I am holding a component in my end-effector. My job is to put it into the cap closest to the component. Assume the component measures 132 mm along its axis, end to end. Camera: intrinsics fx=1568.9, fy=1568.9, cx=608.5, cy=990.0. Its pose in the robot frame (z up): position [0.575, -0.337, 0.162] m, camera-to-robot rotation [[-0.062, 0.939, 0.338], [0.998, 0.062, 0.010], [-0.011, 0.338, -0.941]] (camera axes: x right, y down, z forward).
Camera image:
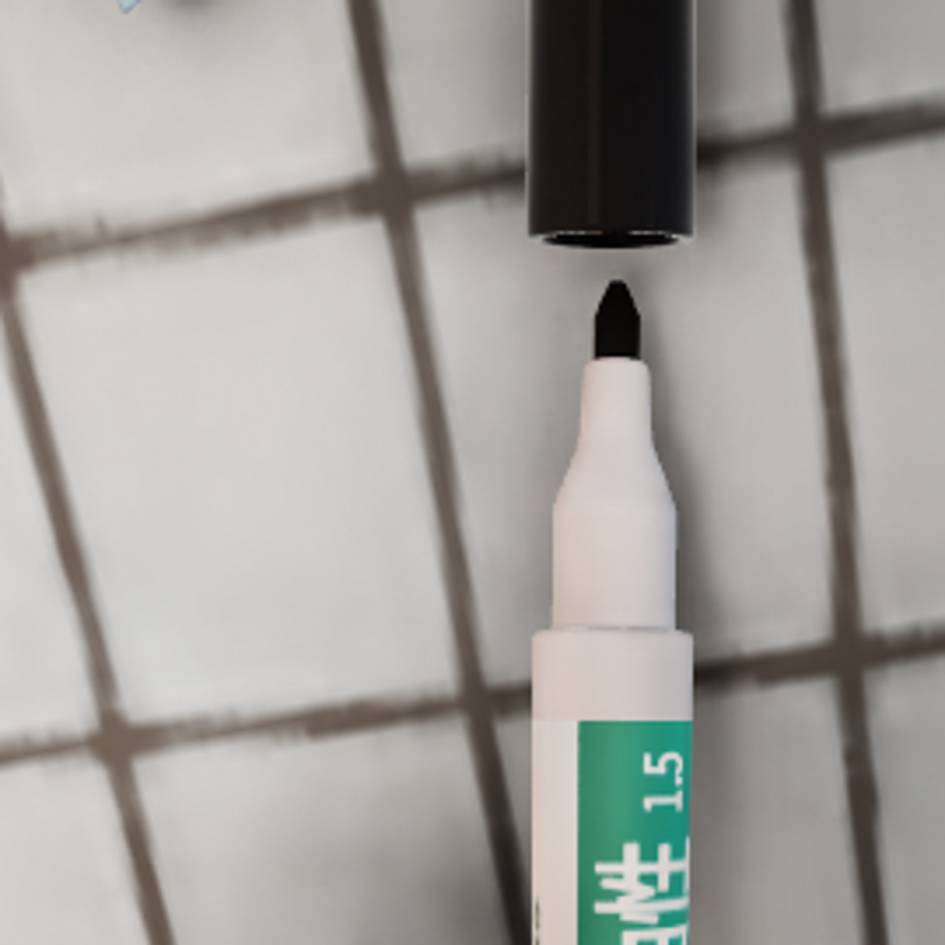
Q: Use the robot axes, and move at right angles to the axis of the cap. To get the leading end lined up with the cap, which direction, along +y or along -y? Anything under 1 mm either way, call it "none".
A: none
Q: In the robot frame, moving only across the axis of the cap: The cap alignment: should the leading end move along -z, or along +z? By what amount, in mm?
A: Unclear from this view: somewhere between 7.0 mm -z and 6.0 mm +z. A closer look or another angle would help.
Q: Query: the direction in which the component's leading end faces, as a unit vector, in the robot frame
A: [-0.98, -0.05, -0.17]
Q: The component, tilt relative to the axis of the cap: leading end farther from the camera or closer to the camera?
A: Farther
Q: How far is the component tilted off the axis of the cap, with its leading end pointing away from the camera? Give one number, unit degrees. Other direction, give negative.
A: 10
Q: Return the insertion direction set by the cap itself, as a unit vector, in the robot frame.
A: [-1.00, -0.06, 0.00]
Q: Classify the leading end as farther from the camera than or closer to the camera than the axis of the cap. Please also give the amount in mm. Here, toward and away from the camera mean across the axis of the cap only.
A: Can't tell exactly from this view: probably between 8.0 mm closer and 4.0 mm farther. I'd look again from closer, or from another side.
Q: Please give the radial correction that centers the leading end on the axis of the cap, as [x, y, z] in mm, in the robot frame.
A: [0.0, -0.6, 2.6]
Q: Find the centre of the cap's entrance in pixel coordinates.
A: (610, 240)
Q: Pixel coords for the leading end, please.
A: (617, 283)
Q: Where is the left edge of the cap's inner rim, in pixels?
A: (543, 240)
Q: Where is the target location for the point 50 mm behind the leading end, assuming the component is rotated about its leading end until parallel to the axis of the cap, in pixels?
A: (615, 816)
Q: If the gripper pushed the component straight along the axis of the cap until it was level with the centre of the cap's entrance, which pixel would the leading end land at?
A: (617, 243)
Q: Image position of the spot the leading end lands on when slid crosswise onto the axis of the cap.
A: (610, 280)
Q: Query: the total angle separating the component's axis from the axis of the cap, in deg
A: 10 degrees
